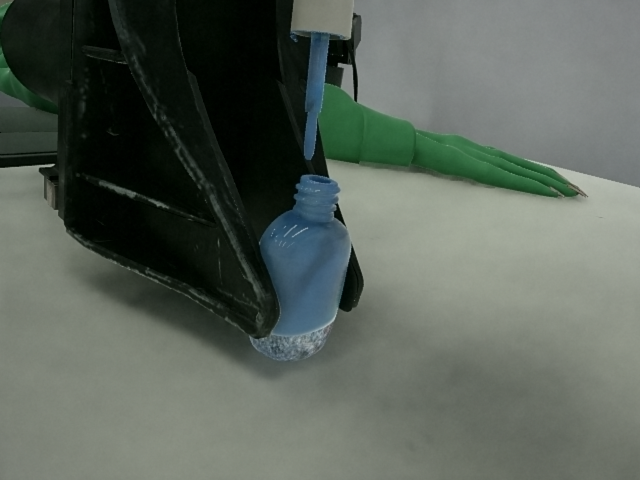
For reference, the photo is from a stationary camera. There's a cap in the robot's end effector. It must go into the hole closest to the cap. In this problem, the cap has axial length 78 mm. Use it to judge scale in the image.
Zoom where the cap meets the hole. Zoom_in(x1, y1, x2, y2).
zoom_in(220, 60, 370, 210)
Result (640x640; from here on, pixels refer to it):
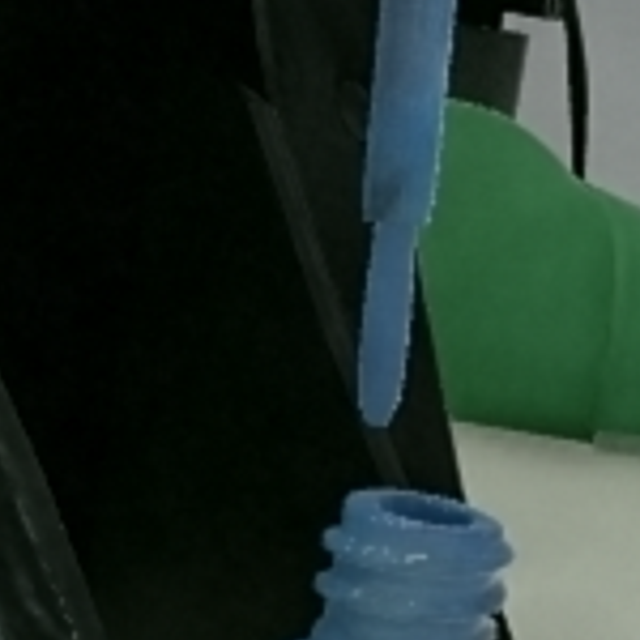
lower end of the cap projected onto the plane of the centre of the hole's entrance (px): (368, 470)
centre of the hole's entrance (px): (425, 511)

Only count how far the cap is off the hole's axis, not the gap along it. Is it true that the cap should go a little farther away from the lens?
No

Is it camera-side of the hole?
No.
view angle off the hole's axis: 76.7°
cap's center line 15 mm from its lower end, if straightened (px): (413, 205)

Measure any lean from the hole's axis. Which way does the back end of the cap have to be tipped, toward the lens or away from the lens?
Toward the lens
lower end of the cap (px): (375, 424)
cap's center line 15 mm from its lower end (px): (398, 201)

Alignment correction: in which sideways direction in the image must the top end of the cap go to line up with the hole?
Right

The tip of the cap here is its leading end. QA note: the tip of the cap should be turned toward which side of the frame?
Left
